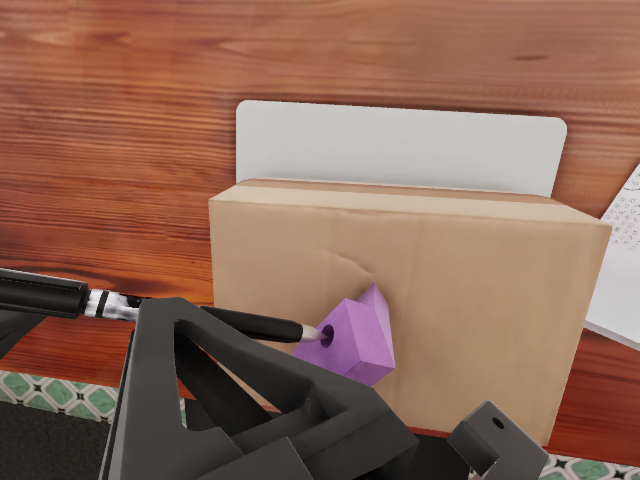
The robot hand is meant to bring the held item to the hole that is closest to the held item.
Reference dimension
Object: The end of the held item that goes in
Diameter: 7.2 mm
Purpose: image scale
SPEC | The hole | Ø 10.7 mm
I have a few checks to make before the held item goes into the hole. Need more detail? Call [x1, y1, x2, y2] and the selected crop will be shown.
[260, 290, 360, 390]
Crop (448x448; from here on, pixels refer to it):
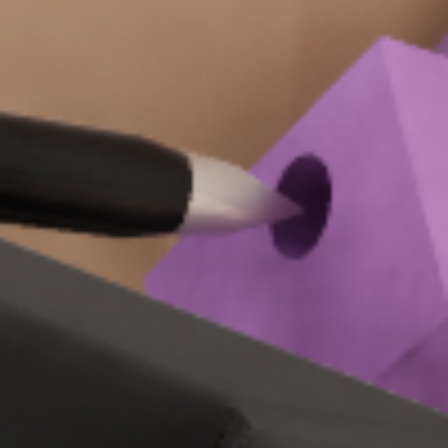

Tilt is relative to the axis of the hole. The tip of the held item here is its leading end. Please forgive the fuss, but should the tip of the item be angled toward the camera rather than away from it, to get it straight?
No

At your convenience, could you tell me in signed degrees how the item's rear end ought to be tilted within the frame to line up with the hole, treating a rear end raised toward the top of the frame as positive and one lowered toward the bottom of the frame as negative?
+5°

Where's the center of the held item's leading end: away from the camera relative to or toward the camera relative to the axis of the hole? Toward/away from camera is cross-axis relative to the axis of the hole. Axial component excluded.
Toward

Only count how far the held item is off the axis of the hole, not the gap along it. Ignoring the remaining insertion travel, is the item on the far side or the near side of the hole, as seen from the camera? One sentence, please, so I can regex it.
It is on the near side.

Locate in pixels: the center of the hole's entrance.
(300, 206)

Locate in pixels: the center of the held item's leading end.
(307, 211)

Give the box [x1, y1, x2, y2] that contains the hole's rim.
[269, 154, 331, 259]

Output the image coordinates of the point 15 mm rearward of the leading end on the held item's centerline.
(173, 192)

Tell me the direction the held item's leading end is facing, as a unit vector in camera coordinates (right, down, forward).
[0.87, 0.25, 0.44]

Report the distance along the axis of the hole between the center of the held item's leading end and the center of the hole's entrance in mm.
1.6 mm

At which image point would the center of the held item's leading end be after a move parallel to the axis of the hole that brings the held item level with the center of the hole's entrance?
(319, 214)

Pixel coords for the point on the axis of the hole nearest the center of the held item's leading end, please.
(287, 203)
